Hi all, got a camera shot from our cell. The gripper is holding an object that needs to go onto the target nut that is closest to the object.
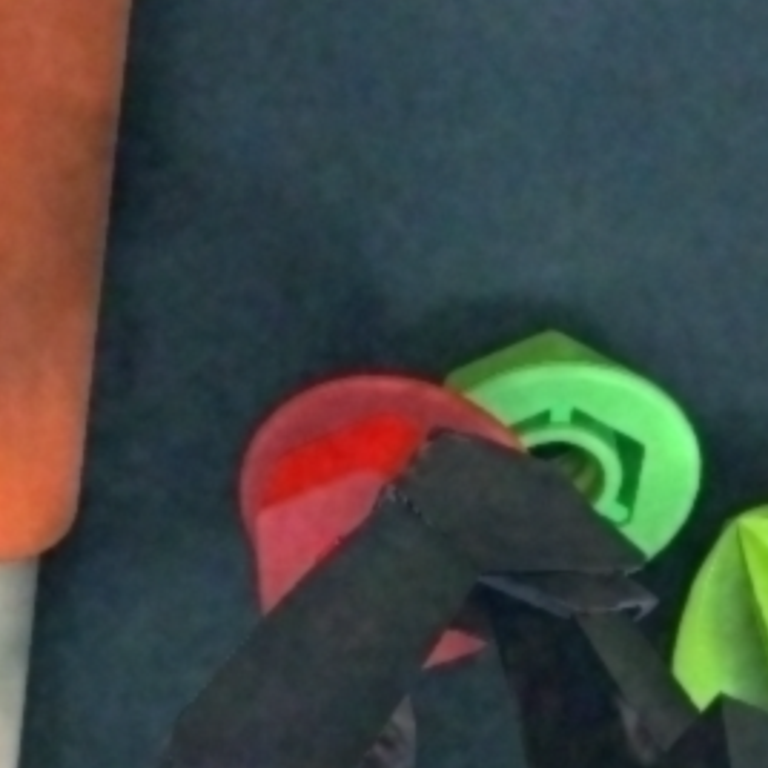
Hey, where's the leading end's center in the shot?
(396, 507)
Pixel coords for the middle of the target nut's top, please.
(552, 490)
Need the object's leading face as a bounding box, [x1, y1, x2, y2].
[243, 370, 555, 633]
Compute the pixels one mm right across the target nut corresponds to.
8.7
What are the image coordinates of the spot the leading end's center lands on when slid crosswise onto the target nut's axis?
(562, 536)
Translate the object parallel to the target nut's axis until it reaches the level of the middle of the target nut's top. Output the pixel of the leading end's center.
(392, 462)
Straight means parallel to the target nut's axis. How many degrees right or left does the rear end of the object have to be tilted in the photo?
15° right.
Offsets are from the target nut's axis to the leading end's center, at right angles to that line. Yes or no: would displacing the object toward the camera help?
No
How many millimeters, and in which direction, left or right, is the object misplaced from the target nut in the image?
17 mm, left
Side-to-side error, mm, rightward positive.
-17 mm
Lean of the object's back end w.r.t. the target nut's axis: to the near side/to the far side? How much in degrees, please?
Near side, 7°
